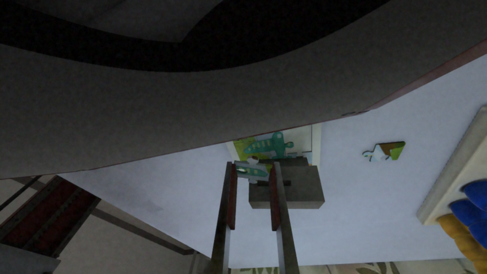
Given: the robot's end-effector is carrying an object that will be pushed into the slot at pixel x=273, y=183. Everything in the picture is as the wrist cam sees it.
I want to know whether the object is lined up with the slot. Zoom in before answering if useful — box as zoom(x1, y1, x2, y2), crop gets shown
zoom(190, 110, 320, 240)
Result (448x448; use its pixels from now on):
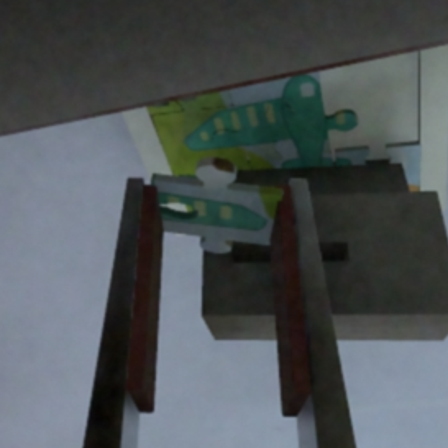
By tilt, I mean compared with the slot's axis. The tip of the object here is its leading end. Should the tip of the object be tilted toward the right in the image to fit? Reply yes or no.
yes
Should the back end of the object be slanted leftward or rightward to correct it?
It should be slanted leftward.
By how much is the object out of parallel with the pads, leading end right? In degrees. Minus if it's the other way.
0
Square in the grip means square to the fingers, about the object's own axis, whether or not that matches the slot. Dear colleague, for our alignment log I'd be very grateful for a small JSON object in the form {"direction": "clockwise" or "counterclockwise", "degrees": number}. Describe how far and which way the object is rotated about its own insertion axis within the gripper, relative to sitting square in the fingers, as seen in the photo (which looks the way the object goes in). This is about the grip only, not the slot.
{"direction": "clockwise", "degrees": 7}
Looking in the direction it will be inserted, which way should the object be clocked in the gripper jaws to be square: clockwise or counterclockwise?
Counterclockwise
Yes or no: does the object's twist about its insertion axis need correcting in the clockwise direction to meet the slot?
No
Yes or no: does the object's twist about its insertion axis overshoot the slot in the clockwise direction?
Yes
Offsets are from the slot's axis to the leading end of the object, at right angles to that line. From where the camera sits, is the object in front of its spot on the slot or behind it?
behind
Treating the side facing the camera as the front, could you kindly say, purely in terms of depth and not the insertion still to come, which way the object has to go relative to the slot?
Toward the front
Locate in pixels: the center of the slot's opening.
[287, 252]
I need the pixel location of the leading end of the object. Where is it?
[215, 249]
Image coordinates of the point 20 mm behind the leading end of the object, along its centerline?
[215, 219]
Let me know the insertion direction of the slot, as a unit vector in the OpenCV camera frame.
[0.17, 0.56, 0.81]
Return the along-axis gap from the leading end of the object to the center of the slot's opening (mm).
2.0 mm
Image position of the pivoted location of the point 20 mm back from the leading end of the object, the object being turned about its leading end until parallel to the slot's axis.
[205, 220]
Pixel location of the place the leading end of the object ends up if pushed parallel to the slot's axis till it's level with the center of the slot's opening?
[216, 252]
